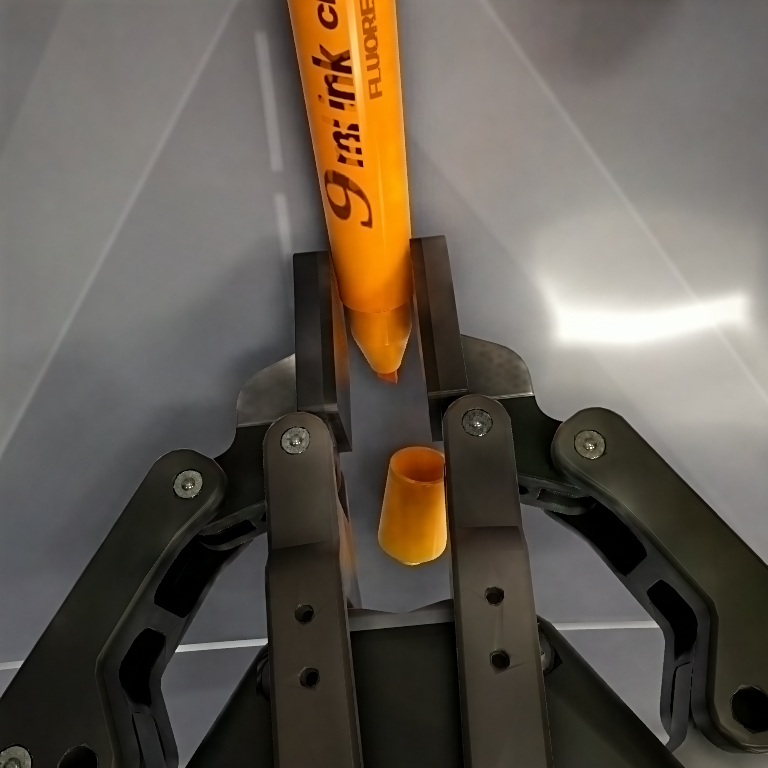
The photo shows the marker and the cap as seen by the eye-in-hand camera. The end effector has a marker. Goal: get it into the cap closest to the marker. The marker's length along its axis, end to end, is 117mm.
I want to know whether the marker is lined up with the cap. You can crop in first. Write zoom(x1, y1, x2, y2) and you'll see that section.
zoom(270, 240, 550, 520)
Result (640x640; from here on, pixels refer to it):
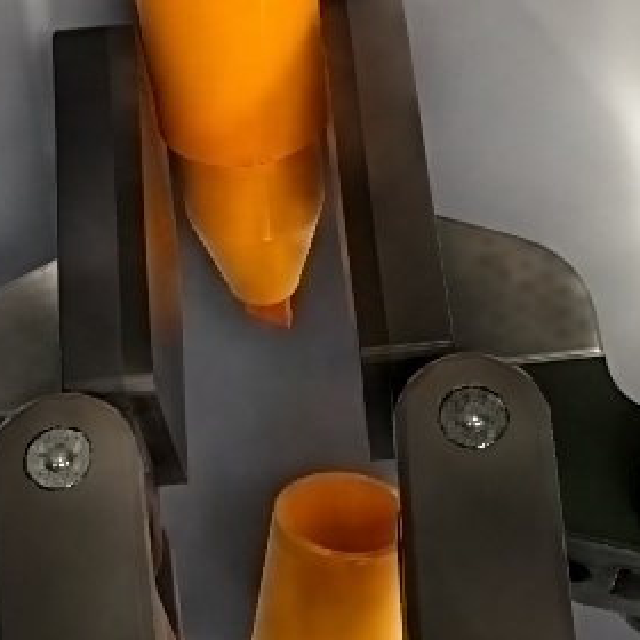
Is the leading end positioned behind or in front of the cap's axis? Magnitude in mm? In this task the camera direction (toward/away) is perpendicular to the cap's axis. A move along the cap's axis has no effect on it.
behind, 6 mm
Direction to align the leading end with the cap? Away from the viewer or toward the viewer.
toward
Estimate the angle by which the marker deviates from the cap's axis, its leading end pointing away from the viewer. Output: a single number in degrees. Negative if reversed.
11
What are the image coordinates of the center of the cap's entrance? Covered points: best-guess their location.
(346, 513)
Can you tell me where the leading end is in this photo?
(274, 321)
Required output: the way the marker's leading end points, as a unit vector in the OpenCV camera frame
[0.10, 0.75, 0.65]
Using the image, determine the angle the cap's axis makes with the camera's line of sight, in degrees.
54 deg
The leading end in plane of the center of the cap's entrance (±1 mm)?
no
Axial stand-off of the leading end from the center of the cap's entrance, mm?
20 mm
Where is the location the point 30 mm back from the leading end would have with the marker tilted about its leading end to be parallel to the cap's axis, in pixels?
(300, 56)
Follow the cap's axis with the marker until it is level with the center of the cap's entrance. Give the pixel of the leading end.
(260, 470)
